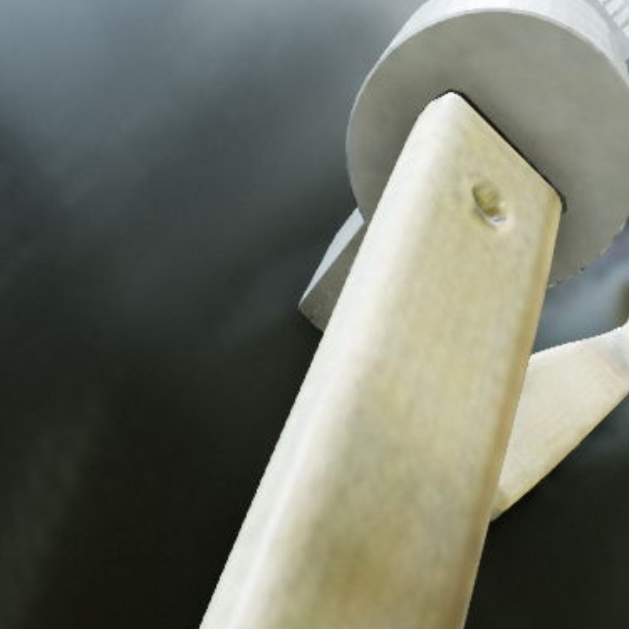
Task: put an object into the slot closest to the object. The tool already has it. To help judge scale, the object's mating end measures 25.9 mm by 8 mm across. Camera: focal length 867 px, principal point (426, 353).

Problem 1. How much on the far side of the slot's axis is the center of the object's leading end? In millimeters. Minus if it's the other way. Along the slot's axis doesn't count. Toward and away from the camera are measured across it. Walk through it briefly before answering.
Leading end at (495, 152), slot at (491, 166)
Gap along the axis ≈ 4.9 mm
Pushed straight in, it lands at (497, 142)
Its miss has a component of 24.9 px closer to the camera
Scale that way ≈ 6.18 px/mm
Offset = 24.9 / 6.18 = 4.0 mm
Answer: -4.0
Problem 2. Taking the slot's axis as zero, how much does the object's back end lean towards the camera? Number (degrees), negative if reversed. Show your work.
Leading end at (495, 152)
50 mm back along its center line: (406, 402)
If it were straight, that would be at (463, 312)
The difference has a component of 111.0 px farther from the camera
At about 7.74 px/mm, that's 111.0 / 7.74 = 14.3 mm
Its back end leans asin(14.3 / 50) = 17° that way, so its leading end points closer to the camera
Answer: -17
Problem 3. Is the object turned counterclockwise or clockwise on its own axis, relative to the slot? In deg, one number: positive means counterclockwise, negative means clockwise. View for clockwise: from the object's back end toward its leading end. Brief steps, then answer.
Across its leading end, its midline runs from (436, 96) to (549, 205)
Matched to the slot, that would run from (436, 96) to (550, 204)
So it's rolled about 0°
Answer: 0
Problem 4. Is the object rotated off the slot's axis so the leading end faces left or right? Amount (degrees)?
5° right
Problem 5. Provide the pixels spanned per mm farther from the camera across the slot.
6.1
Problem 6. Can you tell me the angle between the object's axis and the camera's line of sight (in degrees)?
36
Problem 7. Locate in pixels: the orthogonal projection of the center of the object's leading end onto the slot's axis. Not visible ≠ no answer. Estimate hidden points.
(489, 177)
